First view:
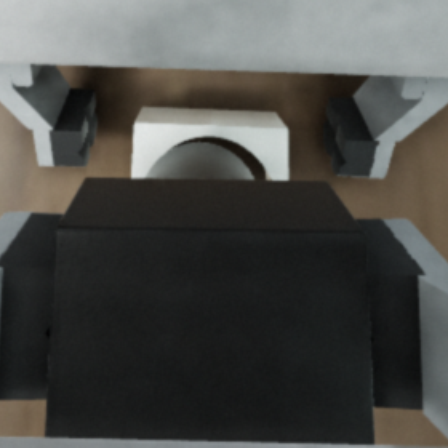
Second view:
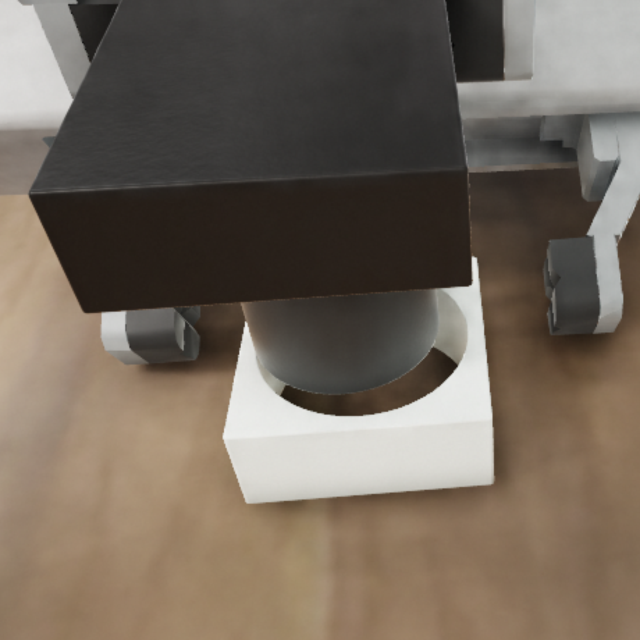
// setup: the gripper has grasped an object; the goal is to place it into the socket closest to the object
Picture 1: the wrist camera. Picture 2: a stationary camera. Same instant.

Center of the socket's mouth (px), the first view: (209, 209)
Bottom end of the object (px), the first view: (199, 205)
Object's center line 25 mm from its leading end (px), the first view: (201, 260)
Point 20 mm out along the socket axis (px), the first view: (212, 249)
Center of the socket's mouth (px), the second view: (363, 337)
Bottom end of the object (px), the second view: (347, 327)
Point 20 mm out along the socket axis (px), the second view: (350, 257)
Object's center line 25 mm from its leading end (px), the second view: (329, 225)
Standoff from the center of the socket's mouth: 1.4 mm
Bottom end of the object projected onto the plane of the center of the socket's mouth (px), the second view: (348, 332)
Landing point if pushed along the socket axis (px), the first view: (199, 203)

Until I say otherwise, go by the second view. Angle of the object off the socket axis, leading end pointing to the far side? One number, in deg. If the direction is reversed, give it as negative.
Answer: 1

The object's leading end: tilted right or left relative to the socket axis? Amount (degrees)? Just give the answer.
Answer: 0°

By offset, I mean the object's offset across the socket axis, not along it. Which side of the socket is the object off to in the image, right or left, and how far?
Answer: Left, 2.7 mm

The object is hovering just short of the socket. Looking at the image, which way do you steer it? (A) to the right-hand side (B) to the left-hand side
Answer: A

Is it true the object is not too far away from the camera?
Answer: No

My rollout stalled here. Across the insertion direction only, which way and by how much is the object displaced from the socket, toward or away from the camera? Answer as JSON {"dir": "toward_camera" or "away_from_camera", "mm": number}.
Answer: {"dir": "away_from_camera", "mm": 2.0}

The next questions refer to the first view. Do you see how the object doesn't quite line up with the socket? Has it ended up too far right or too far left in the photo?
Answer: It's ended up too far left.

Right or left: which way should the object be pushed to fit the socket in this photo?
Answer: It should be pushed to the right.

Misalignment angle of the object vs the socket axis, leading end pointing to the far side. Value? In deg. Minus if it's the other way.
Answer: -1
